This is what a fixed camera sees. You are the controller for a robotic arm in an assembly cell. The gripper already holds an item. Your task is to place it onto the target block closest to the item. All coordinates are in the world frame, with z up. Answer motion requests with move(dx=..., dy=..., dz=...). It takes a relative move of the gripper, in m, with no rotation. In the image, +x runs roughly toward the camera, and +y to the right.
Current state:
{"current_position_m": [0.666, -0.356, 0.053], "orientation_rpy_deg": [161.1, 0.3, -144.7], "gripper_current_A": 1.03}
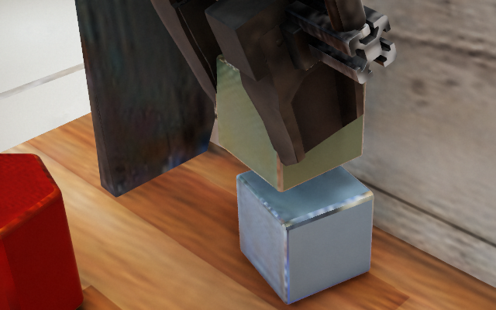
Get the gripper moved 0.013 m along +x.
move(dx=0.013, dy=0.000, dz=0.000)
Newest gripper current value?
1.03 A
